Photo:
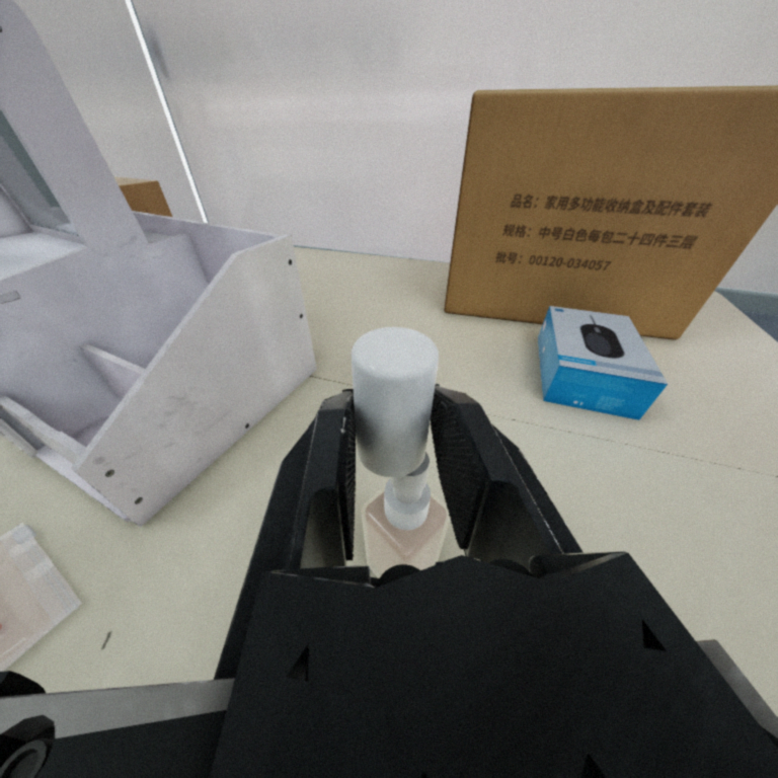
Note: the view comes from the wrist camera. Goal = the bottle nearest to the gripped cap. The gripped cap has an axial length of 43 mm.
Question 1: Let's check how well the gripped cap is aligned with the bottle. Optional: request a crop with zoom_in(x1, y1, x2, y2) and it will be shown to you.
zoom_in(260, 290, 500, 530)
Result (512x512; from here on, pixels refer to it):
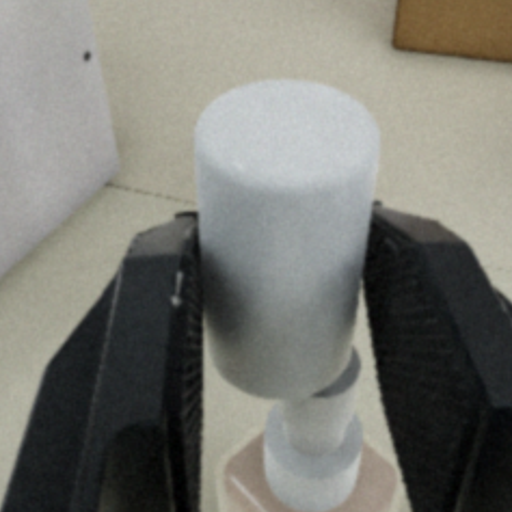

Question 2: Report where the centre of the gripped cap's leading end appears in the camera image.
(279, 338)

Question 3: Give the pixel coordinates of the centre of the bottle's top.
(319, 358)

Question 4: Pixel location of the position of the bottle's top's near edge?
(319, 394)

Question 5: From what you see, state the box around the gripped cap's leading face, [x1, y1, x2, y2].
[206, 284, 352, 401]

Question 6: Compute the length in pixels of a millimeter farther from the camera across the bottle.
4.7

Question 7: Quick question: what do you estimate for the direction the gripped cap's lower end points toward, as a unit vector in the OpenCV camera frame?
[-0.02, 0.75, 0.66]

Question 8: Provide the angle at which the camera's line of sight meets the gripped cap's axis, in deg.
38 degrees

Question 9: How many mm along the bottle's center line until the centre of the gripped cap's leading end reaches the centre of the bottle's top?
7.5 mm

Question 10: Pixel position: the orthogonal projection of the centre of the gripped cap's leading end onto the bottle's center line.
(322, 331)

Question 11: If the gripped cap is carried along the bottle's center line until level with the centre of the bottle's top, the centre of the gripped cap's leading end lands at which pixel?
(278, 365)

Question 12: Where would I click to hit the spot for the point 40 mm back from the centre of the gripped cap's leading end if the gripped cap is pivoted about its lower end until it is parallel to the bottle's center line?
(282, 136)

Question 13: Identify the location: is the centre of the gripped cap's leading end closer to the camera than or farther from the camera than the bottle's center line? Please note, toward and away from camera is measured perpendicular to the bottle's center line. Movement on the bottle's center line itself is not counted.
Closer

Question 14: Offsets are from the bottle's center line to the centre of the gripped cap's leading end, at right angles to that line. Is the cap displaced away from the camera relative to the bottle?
No

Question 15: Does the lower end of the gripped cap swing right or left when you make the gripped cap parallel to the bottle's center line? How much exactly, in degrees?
Right, 1 degree

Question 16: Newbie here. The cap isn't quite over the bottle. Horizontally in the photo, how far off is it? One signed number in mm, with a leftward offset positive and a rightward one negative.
+7.1 mm

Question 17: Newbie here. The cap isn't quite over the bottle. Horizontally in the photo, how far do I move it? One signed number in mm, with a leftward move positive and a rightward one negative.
-7.1 mm

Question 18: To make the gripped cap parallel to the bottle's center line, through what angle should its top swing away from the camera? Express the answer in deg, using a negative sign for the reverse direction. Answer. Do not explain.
0
